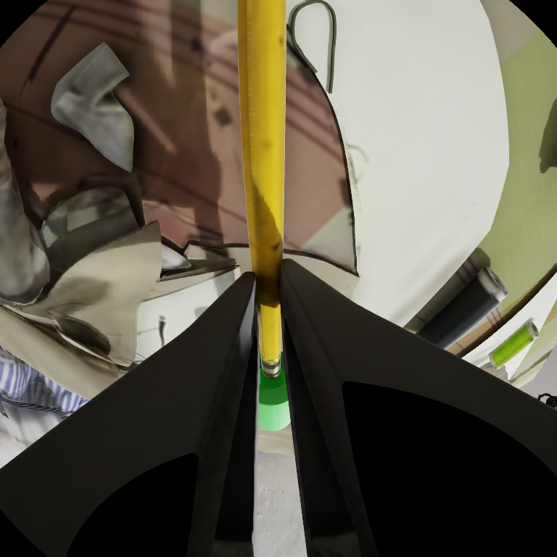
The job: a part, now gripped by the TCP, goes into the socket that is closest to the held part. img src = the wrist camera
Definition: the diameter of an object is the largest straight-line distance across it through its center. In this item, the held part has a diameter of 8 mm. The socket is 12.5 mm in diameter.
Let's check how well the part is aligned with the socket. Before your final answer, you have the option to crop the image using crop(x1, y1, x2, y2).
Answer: crop(230, 310, 330, 410)
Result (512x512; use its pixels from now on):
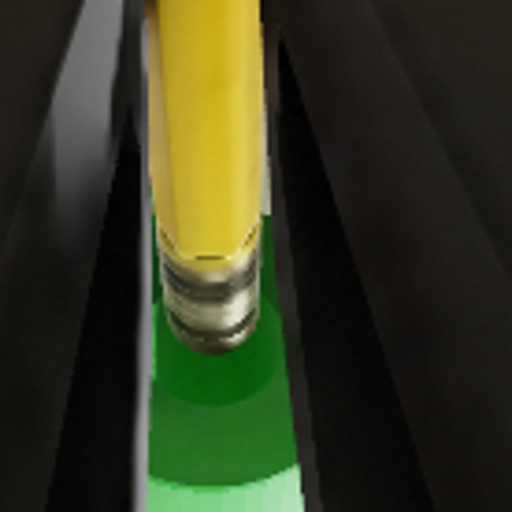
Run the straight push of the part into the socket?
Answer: Yes. It's lined up and straight, so guide it straight in.
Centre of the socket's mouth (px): [212, 340]
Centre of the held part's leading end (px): [212, 318]
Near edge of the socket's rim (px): [214, 406]
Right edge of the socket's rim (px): [284, 337]
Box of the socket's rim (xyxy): [140, 277, 283, 406]
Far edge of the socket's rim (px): [209, 276]
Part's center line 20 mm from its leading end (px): [207, 209]
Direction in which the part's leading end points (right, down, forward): [0.00, 0.71, 0.70]
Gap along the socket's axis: 1.4 mm
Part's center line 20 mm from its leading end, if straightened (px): [209, 210]
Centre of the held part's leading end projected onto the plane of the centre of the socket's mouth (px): [213, 324]
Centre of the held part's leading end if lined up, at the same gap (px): [211, 334]
